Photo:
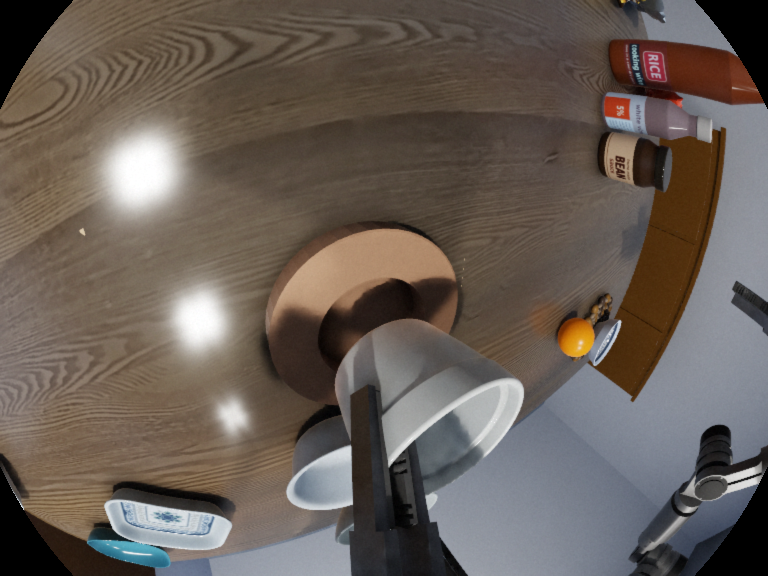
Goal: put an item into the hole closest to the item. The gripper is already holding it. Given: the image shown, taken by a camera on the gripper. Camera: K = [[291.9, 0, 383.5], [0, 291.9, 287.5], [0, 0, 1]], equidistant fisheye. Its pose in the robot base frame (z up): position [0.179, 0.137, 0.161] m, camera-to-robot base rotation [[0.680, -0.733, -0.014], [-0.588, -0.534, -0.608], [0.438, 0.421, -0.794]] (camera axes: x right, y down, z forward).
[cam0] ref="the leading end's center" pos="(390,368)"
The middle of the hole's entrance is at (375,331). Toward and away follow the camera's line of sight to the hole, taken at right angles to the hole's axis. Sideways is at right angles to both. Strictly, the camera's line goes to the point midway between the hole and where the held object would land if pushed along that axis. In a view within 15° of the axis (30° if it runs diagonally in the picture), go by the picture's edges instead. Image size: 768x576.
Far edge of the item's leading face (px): (410,394)
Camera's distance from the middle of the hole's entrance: 19.2 cm
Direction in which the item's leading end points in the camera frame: [-0.46, -0.41, 0.79]
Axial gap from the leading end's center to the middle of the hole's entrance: 30 mm
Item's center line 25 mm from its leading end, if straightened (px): (411,397)
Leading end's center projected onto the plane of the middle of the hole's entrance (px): (369,340)

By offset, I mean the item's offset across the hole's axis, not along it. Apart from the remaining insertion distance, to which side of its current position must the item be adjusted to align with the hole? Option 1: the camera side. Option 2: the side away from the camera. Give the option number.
1

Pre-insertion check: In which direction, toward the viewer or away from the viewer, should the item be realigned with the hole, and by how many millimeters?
Toward the viewer, 4 mm

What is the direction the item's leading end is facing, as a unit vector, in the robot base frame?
[-0.02, 0.00, -1.00]

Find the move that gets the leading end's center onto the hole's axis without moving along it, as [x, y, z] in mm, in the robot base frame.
[7.1, 2.1, 0.0]
